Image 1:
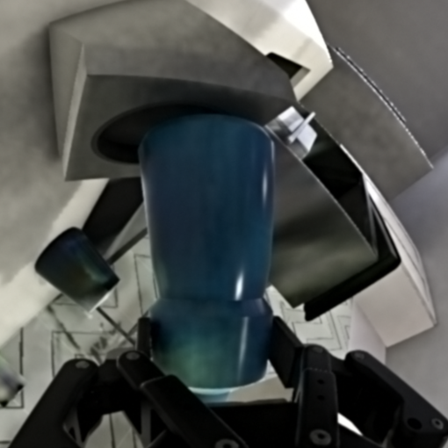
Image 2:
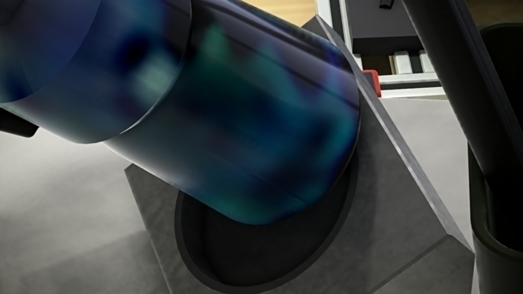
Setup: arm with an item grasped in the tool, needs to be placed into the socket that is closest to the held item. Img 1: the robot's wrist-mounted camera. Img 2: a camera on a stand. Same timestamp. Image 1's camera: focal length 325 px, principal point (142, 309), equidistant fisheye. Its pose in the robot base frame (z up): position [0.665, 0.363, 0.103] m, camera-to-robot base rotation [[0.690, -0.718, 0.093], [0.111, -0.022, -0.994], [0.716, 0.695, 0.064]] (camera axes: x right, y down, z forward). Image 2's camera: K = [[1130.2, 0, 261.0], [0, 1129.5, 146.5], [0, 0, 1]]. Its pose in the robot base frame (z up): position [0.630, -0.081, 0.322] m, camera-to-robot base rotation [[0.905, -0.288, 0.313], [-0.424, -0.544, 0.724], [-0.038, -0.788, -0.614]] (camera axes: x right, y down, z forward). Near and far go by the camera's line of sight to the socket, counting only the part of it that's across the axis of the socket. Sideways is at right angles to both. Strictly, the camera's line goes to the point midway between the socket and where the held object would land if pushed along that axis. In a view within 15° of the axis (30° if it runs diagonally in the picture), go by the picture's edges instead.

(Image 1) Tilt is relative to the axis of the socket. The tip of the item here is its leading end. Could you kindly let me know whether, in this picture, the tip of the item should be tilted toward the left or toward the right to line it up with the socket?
The tip should be tilted toward the left.
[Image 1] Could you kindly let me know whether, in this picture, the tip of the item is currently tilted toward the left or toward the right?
The tip is tilted toward the right.
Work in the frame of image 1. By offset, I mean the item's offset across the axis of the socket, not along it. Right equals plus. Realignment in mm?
-22.1 mm
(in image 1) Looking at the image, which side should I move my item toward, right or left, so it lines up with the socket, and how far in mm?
Left, 22.1 mm
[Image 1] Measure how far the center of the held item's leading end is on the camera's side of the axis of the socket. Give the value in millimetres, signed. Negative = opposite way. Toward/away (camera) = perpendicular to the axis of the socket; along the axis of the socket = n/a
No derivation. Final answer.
0.3
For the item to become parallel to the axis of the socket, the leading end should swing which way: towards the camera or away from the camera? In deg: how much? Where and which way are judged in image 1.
Away, 1°
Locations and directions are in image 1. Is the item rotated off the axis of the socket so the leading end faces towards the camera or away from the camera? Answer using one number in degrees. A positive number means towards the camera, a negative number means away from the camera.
1
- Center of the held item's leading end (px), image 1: (206, 142)
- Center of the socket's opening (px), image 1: (164, 138)
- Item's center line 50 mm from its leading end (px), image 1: (210, 232)
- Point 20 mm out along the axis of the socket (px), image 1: (170, 171)
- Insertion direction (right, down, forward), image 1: [-0.14, -0.99, -0.07]
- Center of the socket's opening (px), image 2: (262, 190)
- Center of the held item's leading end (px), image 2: (282, 131)
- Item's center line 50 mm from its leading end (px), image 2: (193, 85)
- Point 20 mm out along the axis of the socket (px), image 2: (230, 169)
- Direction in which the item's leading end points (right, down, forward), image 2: [0.60, 0.29, 0.75]
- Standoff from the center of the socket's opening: 6.5 mm
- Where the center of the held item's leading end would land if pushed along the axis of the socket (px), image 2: (292, 138)
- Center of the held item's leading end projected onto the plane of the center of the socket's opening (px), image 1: (203, 131)
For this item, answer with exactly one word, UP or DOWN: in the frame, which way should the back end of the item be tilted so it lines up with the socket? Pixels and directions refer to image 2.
UP
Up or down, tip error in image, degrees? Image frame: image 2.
Up 8°
